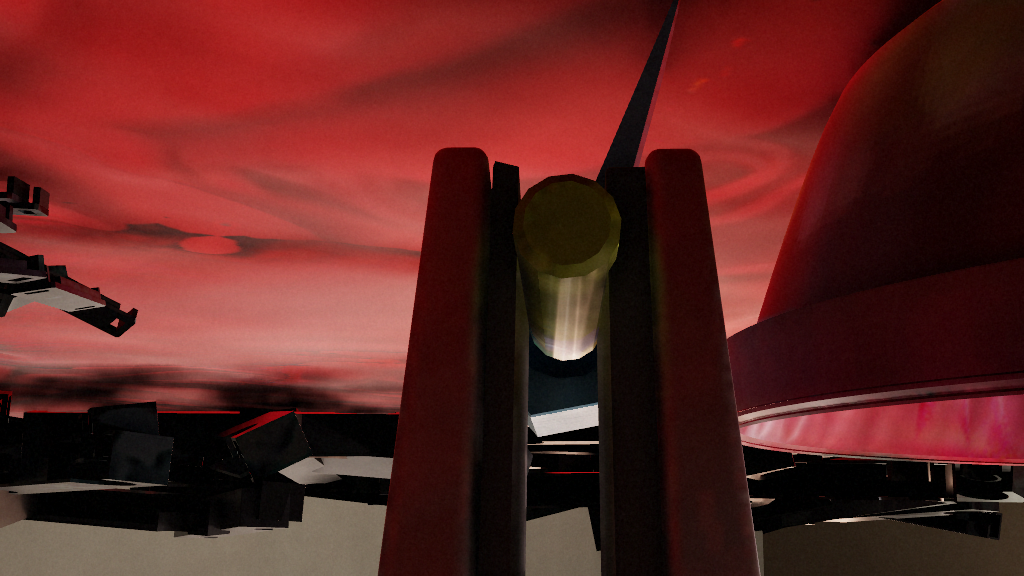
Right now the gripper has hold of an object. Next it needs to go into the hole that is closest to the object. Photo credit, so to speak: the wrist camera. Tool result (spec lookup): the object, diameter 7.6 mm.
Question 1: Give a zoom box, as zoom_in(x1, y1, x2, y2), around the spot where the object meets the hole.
zoom_in(420, 120, 720, 420)
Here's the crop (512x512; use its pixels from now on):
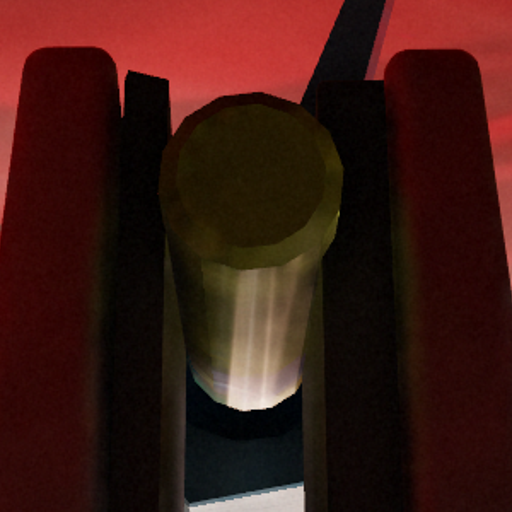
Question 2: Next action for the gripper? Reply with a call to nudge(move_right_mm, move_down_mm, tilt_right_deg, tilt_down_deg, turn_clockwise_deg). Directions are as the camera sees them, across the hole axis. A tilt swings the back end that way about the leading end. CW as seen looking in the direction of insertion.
nudge(-0.1, -1.9, 0, 1, 0)
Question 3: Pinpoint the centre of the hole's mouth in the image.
(247, 338)
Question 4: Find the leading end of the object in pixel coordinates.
(249, 349)
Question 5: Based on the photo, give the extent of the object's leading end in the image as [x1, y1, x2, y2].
[186, 287, 312, 412]
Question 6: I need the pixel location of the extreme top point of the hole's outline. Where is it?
(246, 238)
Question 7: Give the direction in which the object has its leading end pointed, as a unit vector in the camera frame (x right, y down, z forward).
[0.05, 0.22, 0.97]
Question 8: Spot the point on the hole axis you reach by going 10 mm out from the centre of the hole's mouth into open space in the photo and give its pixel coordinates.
(247, 309)
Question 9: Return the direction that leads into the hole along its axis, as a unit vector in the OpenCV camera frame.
[0.05, 0.20, 0.98]
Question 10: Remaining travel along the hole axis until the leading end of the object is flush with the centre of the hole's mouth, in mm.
Unclear from nearly end-on: roughly 3 to 15 mm. A side view would help.
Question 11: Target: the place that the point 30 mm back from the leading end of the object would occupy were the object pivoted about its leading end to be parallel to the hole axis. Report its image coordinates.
(250, 237)
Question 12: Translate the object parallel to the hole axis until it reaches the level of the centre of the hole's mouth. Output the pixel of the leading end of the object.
(249, 368)
